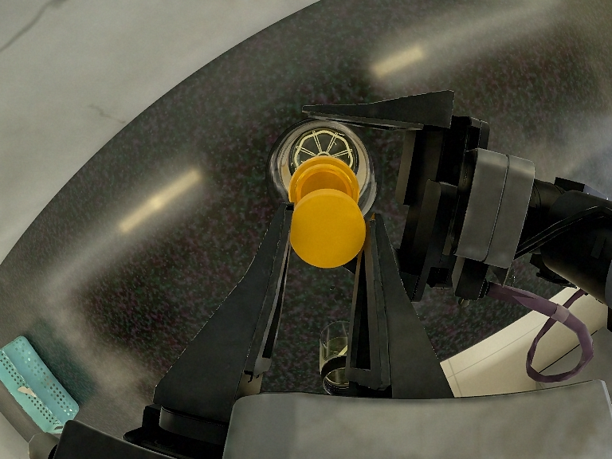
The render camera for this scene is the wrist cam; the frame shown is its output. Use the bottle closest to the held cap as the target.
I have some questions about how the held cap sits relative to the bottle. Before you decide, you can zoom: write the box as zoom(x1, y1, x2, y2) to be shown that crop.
zoom(210, 100, 390, 280)
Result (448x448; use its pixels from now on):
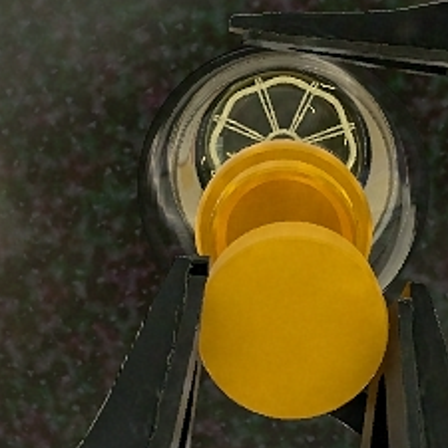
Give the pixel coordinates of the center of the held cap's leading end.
[291, 309]
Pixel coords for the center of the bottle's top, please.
[284, 243]
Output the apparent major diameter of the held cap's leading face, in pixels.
179 px
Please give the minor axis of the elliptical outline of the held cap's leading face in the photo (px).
171 px
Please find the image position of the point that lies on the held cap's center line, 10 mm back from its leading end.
[292, 327]
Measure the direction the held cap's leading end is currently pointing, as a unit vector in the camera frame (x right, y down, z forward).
[0.05, -0.28, 0.96]
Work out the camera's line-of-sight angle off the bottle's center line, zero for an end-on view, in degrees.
9.8°
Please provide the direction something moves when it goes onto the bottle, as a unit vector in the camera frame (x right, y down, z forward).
[0.05, -0.27, 0.96]
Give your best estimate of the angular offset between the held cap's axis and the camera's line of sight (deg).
15.2°
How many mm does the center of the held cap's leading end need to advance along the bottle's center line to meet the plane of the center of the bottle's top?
Hard to tell when looking along the axis: about 0 to 4 mm. A side view would help.
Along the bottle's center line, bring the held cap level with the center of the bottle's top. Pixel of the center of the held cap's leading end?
[291, 306]
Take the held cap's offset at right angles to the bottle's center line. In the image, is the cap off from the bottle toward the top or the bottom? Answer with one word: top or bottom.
bottom
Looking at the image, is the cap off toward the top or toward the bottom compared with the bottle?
It's off toward the bottom of the image.
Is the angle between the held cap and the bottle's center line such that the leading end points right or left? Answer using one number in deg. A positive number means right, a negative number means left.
0.2
